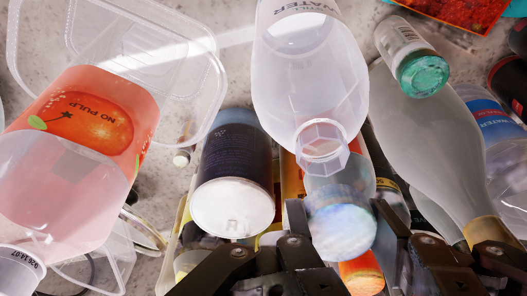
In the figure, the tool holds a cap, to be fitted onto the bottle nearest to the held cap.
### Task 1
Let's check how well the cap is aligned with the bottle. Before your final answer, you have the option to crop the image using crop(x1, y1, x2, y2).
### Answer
crop(250, 80, 440, 270)
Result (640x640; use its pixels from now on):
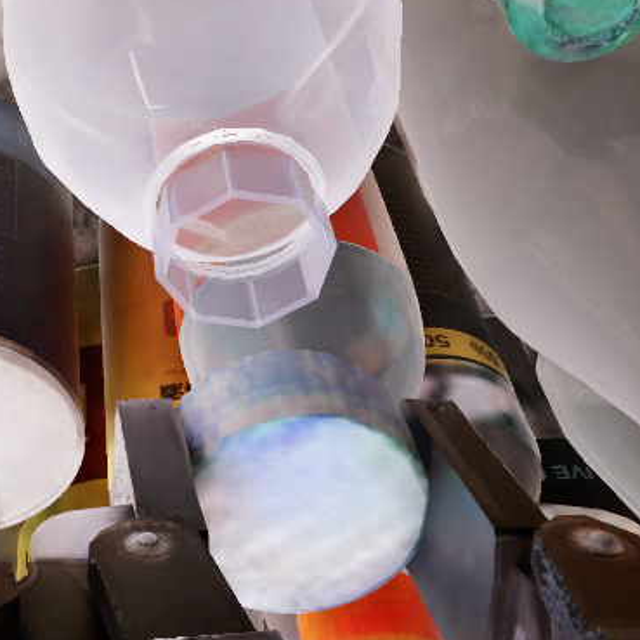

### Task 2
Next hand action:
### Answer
Tilt the cap's rear end 2.7° left and 9.6° away from the camera, pivoting on its leading end. Move the cap 6.2 mm towards the camera. Then guide it straight on.

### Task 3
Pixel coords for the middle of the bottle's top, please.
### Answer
x=245, y=261

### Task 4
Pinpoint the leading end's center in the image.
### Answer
x=281, y=450

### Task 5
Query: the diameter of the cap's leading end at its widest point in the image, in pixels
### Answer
247

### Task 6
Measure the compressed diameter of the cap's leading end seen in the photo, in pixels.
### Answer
194

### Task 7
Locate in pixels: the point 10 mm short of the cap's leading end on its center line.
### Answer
x=295, y=499

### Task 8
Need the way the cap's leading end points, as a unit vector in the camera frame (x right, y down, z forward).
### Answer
[0.00, -0.46, 0.89]

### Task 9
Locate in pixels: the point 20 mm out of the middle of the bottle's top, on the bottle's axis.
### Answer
x=263, y=350

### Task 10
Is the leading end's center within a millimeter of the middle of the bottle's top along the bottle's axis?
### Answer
No

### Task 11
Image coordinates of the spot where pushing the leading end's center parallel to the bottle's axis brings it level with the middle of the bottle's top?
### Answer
x=250, y=292

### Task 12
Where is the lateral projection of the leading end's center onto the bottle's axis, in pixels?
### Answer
x=276, y=418
